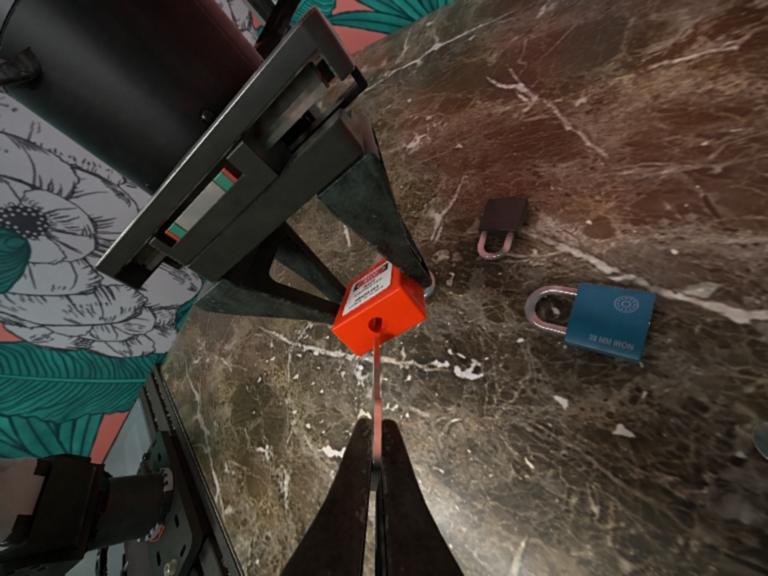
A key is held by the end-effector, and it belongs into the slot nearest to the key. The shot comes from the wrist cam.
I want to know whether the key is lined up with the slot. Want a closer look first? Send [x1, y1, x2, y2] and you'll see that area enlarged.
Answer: [330, 290, 440, 400]
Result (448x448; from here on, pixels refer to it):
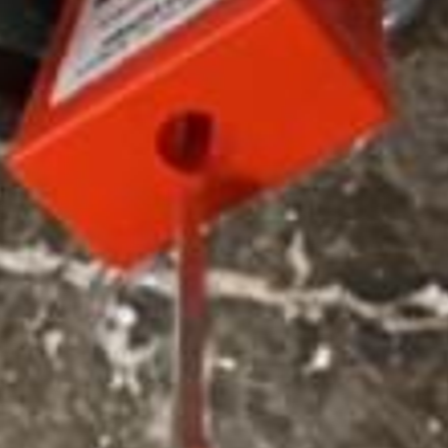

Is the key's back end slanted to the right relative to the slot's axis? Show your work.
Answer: Leading end at x=189, y=198
30 mm back along its center line: x=186, y=441
If it were straight, that would be at x=158, y=426
The difference has a component of 29.9 px to the right
At about 11.84 px/mm, that's 29.9 / 11.84 = 2.5 mm
Its back end leans asin(2.5 / 30) = 5° that way, so its leading end points to the left
Answer: Yes

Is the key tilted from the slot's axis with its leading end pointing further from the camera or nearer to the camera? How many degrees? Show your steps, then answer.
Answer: If it were straight, the key would be seen about 40° from end-on
It's seen about 42° from end-on
Its back end leans 42 - 40 = 2° further from the camera, so its leading end points nearer to the camera
Answer: 2 deg nearer

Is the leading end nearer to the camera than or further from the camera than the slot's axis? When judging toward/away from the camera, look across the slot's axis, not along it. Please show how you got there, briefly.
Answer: Leading end at x=189, y=198, slot at x=194, y=143
Gap along the axis ≈ 2.3 mm
Pushed straight in, it lands at x=191, y=184
Its miss has a component of 41.5 px further from the camera
Scale that way ≈ 7.42 px/mm
Offset = 41.5 / 7.42 = 5.6 mm
Answer: Further
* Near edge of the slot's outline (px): x=198, y=111
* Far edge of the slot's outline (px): x=190, y=174
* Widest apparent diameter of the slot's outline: 79 px
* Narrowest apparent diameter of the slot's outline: 63 px
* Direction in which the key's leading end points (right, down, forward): [-0.01, -0.53, 0.85]
